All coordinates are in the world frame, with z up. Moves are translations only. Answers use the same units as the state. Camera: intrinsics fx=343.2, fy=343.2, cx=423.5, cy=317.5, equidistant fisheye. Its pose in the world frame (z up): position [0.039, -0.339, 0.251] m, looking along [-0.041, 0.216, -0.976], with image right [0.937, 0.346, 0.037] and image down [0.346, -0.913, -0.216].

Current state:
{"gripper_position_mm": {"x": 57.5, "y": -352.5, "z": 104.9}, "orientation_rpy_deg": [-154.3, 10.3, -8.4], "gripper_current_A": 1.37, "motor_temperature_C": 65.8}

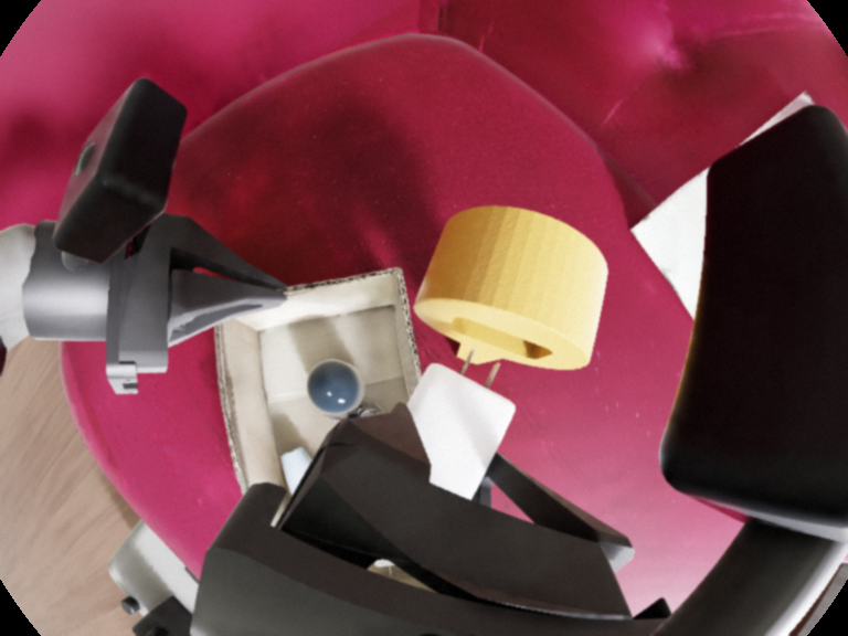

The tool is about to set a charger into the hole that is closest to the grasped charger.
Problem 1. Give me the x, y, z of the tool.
{"x": 57.5, "y": -352.5, "z": 104.9}
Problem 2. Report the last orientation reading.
[-154.3, 10.3, -8.4]
